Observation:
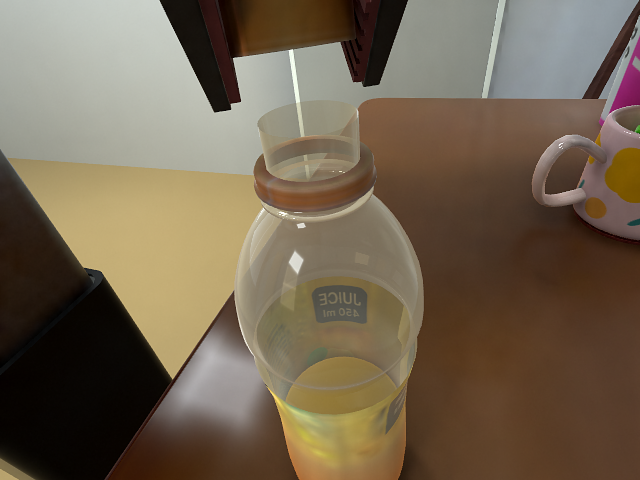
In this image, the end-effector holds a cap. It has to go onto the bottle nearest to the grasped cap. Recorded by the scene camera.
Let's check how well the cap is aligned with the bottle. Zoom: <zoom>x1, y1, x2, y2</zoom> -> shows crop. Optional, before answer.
<zoom>180, 0, 470, 290</zoom>
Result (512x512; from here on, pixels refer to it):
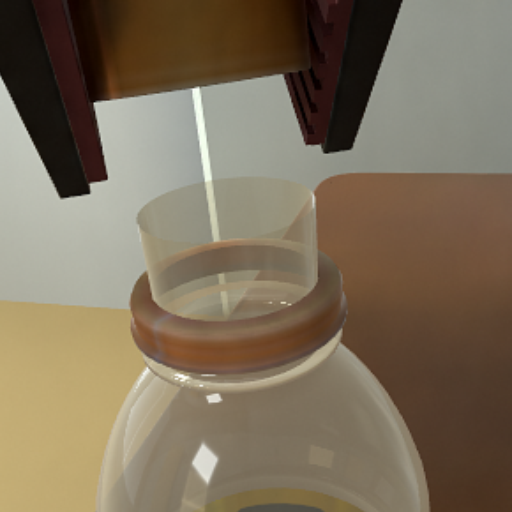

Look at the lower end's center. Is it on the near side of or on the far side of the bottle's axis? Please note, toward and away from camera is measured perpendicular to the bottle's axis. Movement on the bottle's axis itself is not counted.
far side

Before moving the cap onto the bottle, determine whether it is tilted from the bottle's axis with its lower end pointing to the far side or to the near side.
near side

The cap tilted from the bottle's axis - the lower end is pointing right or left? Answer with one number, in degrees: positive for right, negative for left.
1

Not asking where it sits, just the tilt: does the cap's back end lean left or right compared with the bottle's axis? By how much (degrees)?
left, 1°

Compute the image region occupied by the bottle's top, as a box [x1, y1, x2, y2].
[129, 236, 341, 333]

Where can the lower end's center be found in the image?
(197, 85)

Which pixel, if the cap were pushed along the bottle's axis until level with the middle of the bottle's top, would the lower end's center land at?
(219, 254)

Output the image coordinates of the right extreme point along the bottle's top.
(340, 265)

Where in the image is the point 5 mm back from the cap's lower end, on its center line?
(191, 45)

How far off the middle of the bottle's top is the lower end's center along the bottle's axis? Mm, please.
25.6 mm

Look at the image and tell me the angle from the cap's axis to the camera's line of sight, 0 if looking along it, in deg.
89°

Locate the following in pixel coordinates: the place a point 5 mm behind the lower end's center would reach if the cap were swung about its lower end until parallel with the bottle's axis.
(192, 45)
